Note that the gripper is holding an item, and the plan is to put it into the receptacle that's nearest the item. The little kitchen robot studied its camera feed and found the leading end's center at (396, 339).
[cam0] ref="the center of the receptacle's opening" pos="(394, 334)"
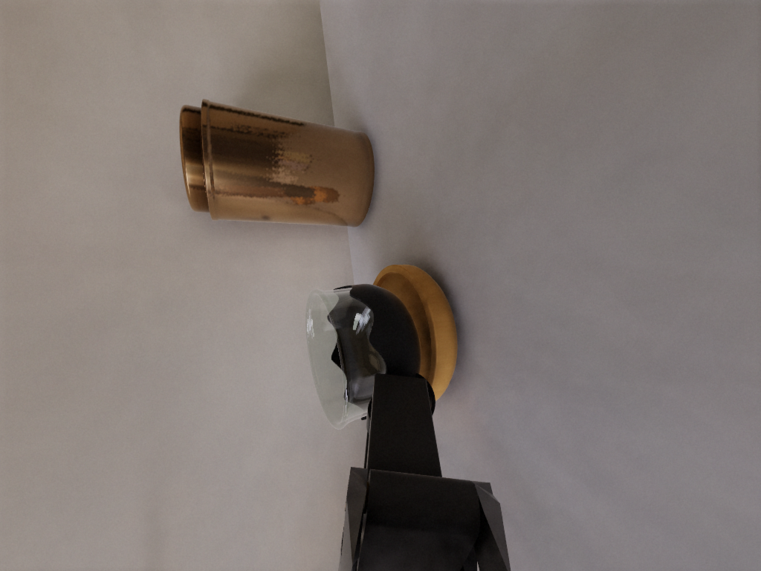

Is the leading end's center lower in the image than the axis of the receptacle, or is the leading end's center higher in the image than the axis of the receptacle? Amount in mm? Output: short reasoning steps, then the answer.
Leading end at (396, 339), receptacle at (394, 334)
Gap along the axis ≈ 3.3 mm
Pushed straight in, it lands at (401, 339)
Its miss has a component of 5.2 px toward the bottom of the picture
Scale that way ≈ 1.58 px/mm
Offset = 5.2 / 1.58 = 3.3 mm
Answer: 3.3 mm lower
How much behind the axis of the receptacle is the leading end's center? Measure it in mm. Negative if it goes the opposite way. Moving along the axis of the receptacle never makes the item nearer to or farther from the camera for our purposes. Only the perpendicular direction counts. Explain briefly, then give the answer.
Leading end at (396, 339), receptacle at (394, 334)
Gap along the axis ≈ 3.3 mm
Pushed straight in, it lands at (401, 339)
Its miss has a component of 6.7 px toward the viewer
Scale that way ≈ 0.72 px/mm
Offset = 6.7 / 0.72 = 9.3 mm
Answer: -9.3
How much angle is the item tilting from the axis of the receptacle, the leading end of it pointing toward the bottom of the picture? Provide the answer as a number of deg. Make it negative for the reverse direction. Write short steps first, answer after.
Leading end at (396, 339)
30 mm back along its center line: (351, 350)
If it were straight, that would be at (351, 346)
The difference has a component of 3.9 px toward the bottom of the picture
At about 1.76 px/mm, that's 3.9 / 1.76 = 2.2 mm
Its tail end leans asin(2.2 / 30) = 4° that way, so its leading end points toward the top of the picture
Answer: -4
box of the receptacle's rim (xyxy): [369, 272, 430, 401]
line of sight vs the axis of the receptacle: 63°
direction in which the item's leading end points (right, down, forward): [0.89, -0.12, 0.44]
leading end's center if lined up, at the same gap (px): (389, 335)
